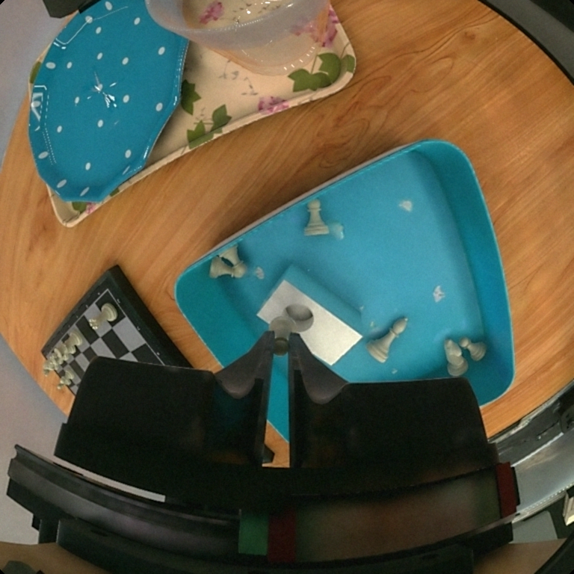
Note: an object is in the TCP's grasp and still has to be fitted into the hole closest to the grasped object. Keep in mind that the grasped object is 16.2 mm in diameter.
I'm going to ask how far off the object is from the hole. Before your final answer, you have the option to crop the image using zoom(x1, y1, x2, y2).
zoom(240, 280, 360, 400)
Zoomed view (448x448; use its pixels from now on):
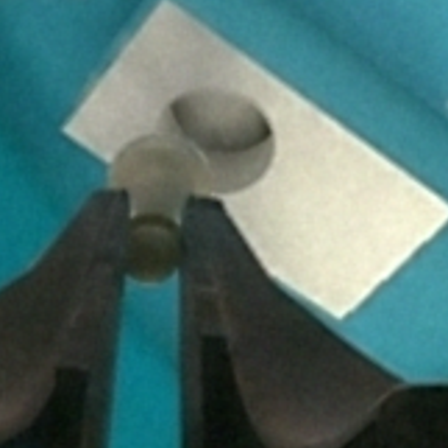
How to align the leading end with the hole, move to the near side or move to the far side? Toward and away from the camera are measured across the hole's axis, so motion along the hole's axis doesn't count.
Far side
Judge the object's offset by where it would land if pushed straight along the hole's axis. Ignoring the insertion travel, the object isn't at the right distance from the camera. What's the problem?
It's too close to the camera.
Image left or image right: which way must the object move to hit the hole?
Image right
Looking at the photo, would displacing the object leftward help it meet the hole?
No
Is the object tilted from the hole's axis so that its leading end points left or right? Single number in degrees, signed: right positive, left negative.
-7
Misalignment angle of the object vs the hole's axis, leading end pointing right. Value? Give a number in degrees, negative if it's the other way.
-7
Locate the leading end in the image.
(161, 176)
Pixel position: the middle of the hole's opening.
(214, 142)
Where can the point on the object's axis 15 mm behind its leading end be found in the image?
(153, 233)
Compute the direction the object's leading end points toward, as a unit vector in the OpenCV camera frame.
[0.06, -0.42, 0.91]
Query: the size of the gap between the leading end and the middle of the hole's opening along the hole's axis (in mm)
18.9
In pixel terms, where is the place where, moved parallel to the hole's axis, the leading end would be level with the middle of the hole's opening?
(181, 119)
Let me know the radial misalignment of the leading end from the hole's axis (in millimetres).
7.0
